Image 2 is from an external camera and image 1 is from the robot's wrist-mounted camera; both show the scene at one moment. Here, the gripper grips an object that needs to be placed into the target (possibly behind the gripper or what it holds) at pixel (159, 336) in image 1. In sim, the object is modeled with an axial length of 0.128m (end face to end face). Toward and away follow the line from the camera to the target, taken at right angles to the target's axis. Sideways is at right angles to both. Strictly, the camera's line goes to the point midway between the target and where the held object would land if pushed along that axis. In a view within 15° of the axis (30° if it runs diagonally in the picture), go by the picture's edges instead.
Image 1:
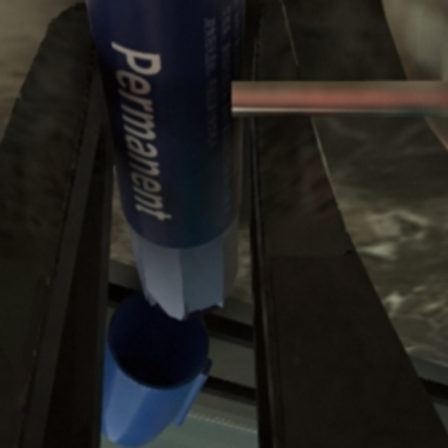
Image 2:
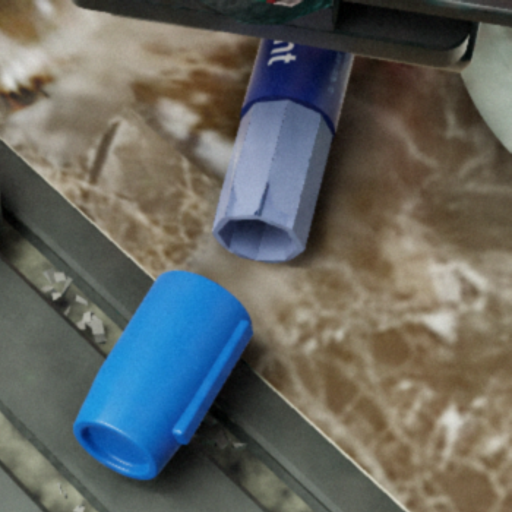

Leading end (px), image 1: (187, 272)
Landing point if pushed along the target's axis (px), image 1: (166, 322)
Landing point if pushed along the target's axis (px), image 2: (210, 317)
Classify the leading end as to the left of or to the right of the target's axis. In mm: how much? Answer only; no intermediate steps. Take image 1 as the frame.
0 mm
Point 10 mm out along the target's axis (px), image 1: (169, 313)
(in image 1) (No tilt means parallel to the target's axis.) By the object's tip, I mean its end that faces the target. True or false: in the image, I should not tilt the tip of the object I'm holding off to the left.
False
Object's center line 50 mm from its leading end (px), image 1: (175, 110)
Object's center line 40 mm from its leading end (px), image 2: (300, 78)
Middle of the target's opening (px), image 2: (204, 305)
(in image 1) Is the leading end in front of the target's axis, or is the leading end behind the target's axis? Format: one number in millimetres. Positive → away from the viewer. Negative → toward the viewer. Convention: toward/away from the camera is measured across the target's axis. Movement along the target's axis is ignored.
3
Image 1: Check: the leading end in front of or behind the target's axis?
Behind
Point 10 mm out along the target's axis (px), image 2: (228, 266)
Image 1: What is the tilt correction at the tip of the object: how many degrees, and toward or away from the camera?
8° toward the camera
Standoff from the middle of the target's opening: 20 mm
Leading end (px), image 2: (257, 240)
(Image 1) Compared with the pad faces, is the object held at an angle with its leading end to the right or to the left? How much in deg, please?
0°
